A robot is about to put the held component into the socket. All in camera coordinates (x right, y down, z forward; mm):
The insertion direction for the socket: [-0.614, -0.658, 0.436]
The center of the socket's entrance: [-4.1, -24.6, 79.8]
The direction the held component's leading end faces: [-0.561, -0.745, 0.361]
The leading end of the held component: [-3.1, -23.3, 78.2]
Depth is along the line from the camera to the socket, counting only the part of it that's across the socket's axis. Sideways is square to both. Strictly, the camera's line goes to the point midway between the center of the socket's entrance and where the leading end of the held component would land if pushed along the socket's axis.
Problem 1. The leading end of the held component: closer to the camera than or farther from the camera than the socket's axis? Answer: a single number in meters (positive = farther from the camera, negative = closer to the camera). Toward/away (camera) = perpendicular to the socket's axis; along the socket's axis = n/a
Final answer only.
-0.0007

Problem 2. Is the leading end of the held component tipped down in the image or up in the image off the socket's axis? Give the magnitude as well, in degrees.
Up, 7°

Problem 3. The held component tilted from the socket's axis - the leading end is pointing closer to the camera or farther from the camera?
Closer
